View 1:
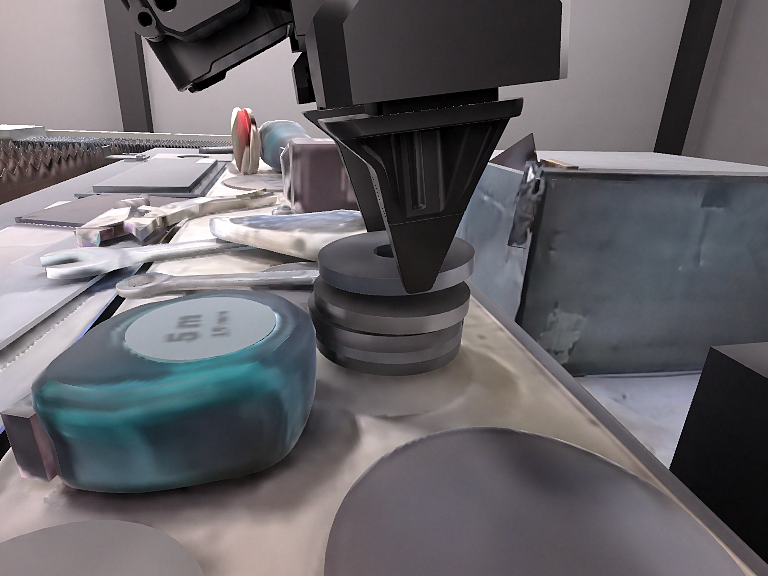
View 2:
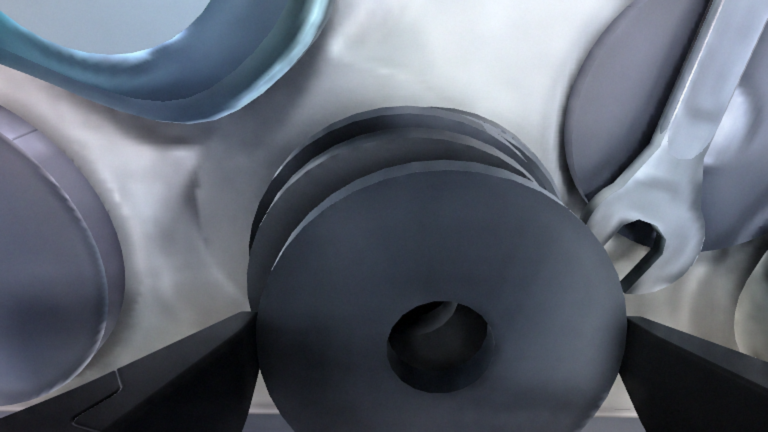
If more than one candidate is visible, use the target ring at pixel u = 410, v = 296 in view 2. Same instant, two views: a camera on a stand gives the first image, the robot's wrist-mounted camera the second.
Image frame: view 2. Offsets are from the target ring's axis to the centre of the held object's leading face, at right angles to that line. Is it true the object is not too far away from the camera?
No

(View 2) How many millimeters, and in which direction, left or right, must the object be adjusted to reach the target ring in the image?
5 mm, left

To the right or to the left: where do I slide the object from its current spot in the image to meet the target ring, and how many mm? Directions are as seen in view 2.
To the left, 5 mm

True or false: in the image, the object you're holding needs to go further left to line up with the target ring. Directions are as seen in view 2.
True

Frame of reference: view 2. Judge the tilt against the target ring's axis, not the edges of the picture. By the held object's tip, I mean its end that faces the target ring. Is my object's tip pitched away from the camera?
Yes.

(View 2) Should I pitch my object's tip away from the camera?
No.

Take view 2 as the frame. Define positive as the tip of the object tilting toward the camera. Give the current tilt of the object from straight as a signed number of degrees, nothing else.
-5
